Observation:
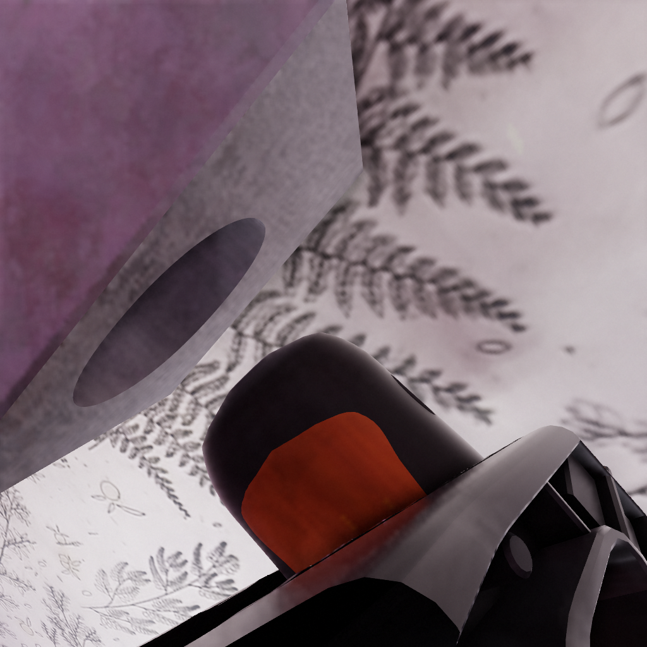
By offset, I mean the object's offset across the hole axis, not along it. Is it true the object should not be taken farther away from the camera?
Yes

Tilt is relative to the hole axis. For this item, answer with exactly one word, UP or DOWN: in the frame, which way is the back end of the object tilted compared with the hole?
DOWN

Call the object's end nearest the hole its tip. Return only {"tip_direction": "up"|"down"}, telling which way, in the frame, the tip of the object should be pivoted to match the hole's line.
{"tip_direction": "down"}

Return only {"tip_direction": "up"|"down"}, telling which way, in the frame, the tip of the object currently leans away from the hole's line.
{"tip_direction": "up"}
